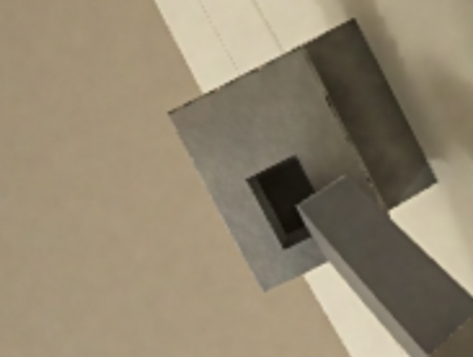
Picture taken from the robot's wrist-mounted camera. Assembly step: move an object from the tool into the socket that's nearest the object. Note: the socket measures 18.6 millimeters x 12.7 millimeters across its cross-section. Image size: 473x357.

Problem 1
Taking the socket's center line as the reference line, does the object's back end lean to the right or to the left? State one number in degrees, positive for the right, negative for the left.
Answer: 24
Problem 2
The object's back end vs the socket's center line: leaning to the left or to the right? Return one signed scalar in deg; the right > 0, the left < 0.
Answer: 24
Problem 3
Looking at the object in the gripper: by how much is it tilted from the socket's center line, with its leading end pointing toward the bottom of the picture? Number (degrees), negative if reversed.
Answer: -16
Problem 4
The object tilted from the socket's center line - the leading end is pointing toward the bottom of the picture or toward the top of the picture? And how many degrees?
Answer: 16° up
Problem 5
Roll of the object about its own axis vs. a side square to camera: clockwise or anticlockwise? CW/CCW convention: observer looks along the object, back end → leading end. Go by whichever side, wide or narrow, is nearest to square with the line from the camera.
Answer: Clockwise
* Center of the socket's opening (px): [289, 203]
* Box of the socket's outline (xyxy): [245, 154, 333, 250]
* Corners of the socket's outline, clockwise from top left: [245, 179], [295, 154], [333, 226], [283, 250]
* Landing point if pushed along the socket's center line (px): [329, 205]
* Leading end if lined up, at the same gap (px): [288, 208]
